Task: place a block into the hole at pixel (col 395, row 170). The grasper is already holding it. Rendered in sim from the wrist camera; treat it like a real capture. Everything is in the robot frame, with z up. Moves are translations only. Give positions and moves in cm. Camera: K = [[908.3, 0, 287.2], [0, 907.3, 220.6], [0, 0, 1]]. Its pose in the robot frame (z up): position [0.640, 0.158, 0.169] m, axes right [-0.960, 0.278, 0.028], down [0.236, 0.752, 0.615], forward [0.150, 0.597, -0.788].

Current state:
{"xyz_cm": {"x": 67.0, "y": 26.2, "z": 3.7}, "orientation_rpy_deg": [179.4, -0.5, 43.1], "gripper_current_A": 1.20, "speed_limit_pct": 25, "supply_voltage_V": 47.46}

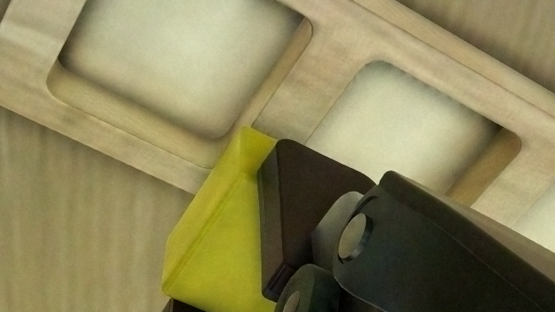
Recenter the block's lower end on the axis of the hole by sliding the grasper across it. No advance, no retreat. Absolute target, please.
{"x": 64.5, "y": 26.8, "z": 3.7}
